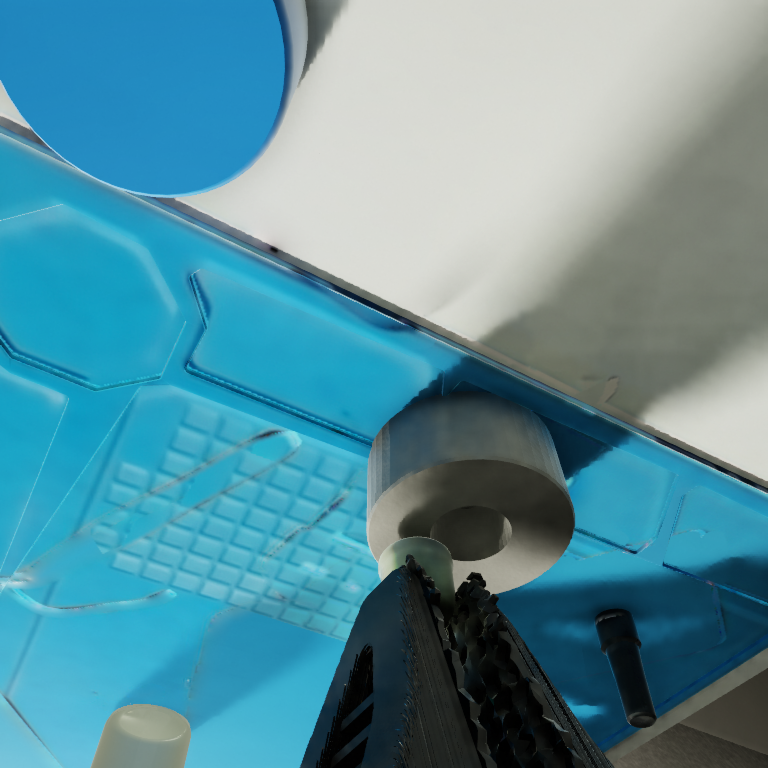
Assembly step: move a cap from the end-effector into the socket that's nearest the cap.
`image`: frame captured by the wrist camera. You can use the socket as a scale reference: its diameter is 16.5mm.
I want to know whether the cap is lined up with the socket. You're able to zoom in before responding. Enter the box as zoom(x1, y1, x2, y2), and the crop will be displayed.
zoom(300, 430, 600, 730)
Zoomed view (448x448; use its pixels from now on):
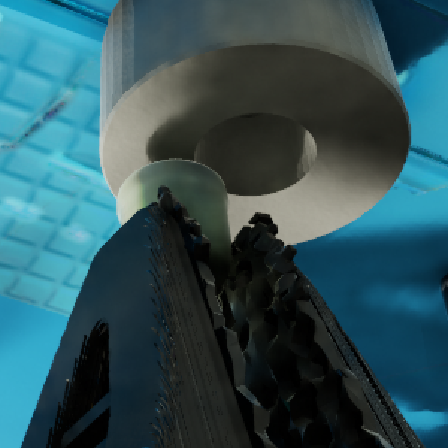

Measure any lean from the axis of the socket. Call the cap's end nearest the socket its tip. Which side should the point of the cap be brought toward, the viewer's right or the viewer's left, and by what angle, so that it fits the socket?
The viewer's right, 3°

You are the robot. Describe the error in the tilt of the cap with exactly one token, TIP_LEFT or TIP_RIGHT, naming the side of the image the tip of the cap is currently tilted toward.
TIP_LEFT

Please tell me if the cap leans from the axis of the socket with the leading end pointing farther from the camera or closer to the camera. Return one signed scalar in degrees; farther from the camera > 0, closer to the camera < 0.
4

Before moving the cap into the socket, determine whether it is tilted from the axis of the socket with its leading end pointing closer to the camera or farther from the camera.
Farther

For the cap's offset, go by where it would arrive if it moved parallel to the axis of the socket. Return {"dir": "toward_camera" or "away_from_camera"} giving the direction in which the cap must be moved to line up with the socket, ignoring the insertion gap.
{"dir": "toward_camera"}

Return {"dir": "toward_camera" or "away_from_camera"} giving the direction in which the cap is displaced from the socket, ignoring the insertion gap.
{"dir": "away_from_camera"}
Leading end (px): (172, 199)
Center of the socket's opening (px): (254, 156)
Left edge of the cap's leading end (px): (116, 205)
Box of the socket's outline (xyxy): [194, 113, 315, 196]
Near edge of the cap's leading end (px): (166, 159)
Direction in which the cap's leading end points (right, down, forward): [-0.04, -0.53, 0.85]
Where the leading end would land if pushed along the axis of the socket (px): (170, 172)
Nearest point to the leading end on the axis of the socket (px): (258, 183)
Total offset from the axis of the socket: 11.7 mm
